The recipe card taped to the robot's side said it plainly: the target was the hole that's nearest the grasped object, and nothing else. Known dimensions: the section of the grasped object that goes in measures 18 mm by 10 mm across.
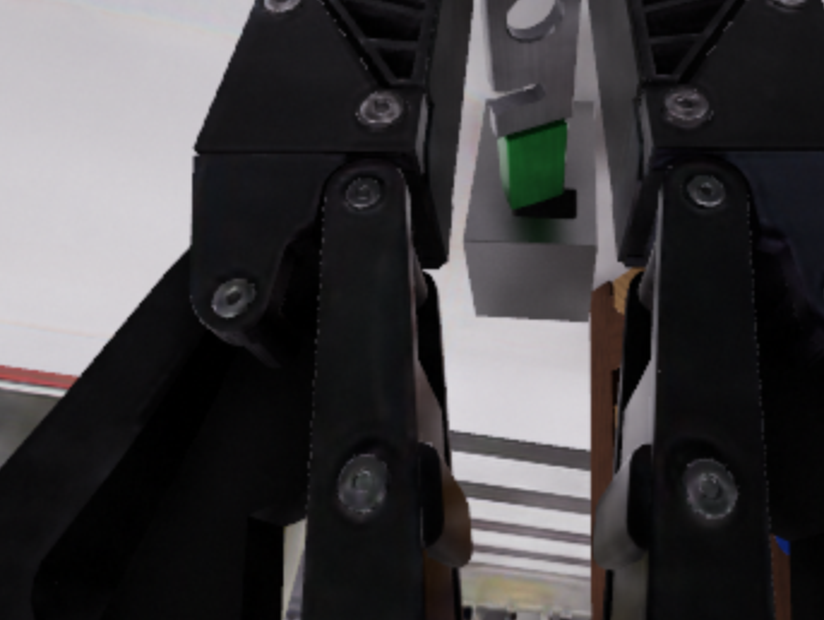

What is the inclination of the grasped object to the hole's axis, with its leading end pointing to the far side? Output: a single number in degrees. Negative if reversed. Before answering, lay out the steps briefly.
If it were straight, the grasped object would be seen about 40° from end-on
It's seen about 34° from end-on
Its back end leans 40 - 34 = 6° to the near side, so its leading end points to the far side
=> 6
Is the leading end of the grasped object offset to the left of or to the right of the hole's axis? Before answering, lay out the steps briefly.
Leading end at [532, 191], hole at [545, 202]
Gap along the axis ≈ 3.8 mm
Pushed straight in, it lands at [532, 198]
Its miss has a component of 12.4 px left
Scale that way ≈ 3.07 px/mm
Offset = 12.4 / 3.07 = 4.0 mm
=> left
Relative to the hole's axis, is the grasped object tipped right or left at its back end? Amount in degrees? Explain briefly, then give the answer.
Leading end at [532, 191]
50 mm back along its center line: [531, 81]
If it were straight, that would be at [530, 65]
The difference has a component of 1.4 px right
At about 3.92 px/mm, that's 1.4 / 3.92 = 0.4 mm
Its back end leans asin(0.4 / 50) = 0° that way
=> 0°
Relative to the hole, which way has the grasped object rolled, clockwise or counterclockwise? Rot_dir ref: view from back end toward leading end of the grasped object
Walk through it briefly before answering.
Across its leading end, its midline runs from [506, 199] to [558, 183]
Matched to the hole, that would run from [504, 189] to [560, 192]
So it's rolled about 24° counterclockwise
=> counterclockwise
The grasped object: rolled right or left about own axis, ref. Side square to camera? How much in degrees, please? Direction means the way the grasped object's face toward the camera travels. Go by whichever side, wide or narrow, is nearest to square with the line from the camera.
right, 20°
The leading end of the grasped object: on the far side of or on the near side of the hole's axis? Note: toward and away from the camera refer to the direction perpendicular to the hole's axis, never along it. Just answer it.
far side
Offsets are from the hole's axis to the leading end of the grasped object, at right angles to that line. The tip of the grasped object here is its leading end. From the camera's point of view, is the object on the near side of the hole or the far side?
The far side.
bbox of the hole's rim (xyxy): [511, 186, 577, 219]
